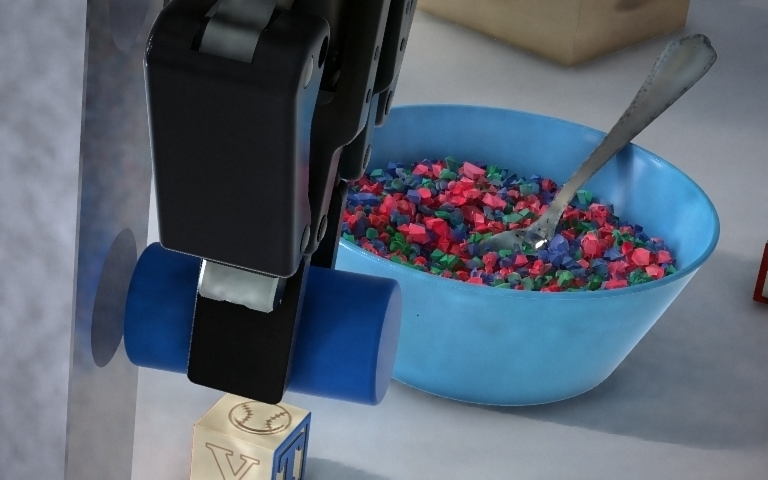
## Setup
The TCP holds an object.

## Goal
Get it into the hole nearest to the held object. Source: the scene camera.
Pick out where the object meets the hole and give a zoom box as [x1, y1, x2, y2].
[0, 30, 450, 480]
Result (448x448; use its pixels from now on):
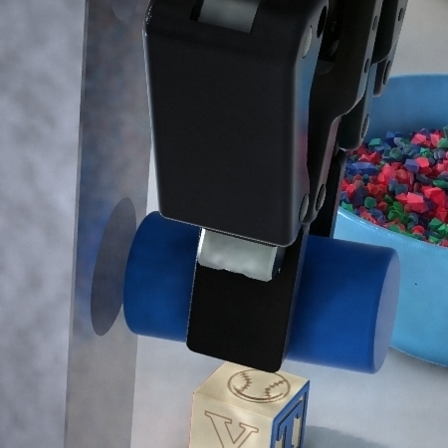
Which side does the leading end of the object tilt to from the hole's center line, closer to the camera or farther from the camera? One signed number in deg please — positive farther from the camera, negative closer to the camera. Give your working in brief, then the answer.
If it were straight, the object would be seen about 76° from end-on
It's seen about 73° from end-on
Its rear end leans 76 - 73 = 3° closer to the camera, so its leading end points farther from the camera
So: 3
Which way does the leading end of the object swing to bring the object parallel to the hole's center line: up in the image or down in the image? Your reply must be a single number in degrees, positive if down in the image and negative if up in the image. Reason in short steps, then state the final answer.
Leading end at x=142, y=271
50 mm back along its center line: x=354, y=306
If it were straight, that would be at x=355, y=312
The difference has a component of 5.6 px up in the image
At about 4.45 px/mm, that's 5.6 / 4.45 = 1.3 mm
Its rear end leans asin(1.3 / 50) = 1° that way, so its leading end points down in the image
So: -1
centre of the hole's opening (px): x=114, y=266
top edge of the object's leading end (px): x=153, y=209
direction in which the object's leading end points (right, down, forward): [-0.97, -0.15, 0.17]
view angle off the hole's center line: 75°
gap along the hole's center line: 6.7 mm
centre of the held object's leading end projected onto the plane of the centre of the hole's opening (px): x=114, y=266
